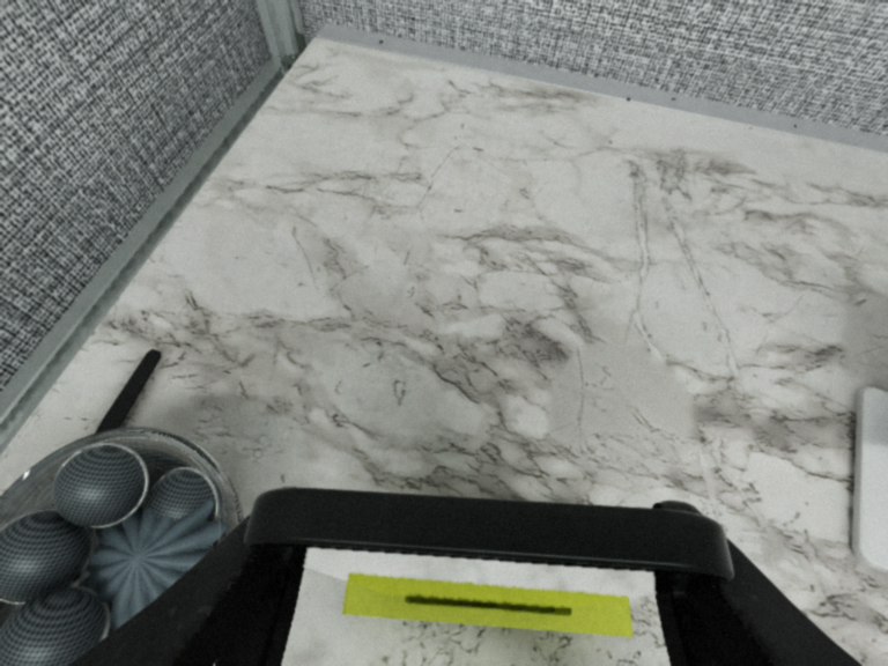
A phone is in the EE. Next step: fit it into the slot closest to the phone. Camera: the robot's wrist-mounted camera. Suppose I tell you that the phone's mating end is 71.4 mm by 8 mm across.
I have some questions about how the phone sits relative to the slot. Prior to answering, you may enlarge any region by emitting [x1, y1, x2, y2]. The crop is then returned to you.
[230, 216, 680, 666]
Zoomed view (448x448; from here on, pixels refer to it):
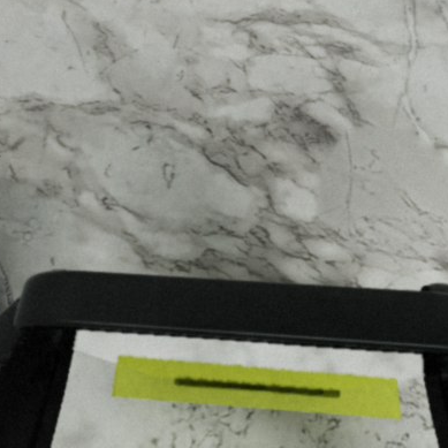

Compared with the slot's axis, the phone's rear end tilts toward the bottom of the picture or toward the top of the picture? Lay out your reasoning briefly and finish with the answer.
Leading end at (243,373)
50 mm back along its center line: (244,362)
If it were straight, that would be at (257,373)
The difference has a component of 10.3 px toward the top of the picture
At about 3.7 px/mm, that's 10.3 / 3.7 = 2.8 mm
Its rear end leans asin(2.8 / 50) = 3° that way, so its leading end points toward the bottom of the picture
Final answer: up

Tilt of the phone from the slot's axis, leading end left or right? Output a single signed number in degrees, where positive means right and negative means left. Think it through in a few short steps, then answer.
Leading end at (243,373)
50 mm back along its center line: (244,362)
If it were straight, that would be at (257,373)
The difference has a component of 12.5 px left
At about 3.25 px/mm, that's 12.5 / 3.25 = 3.8 mm
Its rear end leans asin(3.8 / 50) = 4° that way, so its leading end points right
Final answer: +4

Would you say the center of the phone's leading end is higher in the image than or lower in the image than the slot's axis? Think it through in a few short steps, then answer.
Leading end at (243,373), slot at (257,379)
Gap along the axis ≈ 21.8 mm
Pushed straight in, it lands at (239,373)
Its miss has a component of 6.9 px toward the top of the picture
Scale that way ≈ 2.61 px/mm
Offset = 6.9 / 2.61 = 2.6 mm
Final answer: higher

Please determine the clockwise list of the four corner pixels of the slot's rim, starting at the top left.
(175,361), (339,374), (340,398), (173,385)

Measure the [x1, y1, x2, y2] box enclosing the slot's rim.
[173, 361, 340, 398]

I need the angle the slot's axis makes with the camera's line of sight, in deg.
6

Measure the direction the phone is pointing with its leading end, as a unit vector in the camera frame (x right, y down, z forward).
[0.05, 0.53, 0.85]

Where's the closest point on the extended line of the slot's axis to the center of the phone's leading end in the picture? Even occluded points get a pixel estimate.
(263,380)
